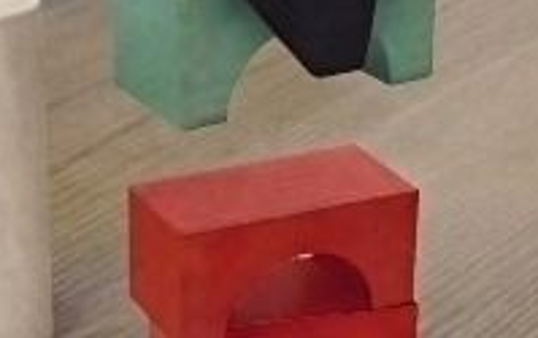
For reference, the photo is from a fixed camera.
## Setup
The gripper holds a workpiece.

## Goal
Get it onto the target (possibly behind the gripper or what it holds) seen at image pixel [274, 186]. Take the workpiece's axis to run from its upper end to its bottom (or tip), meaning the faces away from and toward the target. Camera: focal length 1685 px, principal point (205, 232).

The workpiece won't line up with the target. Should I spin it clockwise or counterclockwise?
Spin it 4° clockwise.

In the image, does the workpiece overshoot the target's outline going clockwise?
No.

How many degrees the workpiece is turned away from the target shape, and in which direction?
4° counterclockwise

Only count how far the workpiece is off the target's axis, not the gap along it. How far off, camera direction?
13.1 mm too close to the camera.
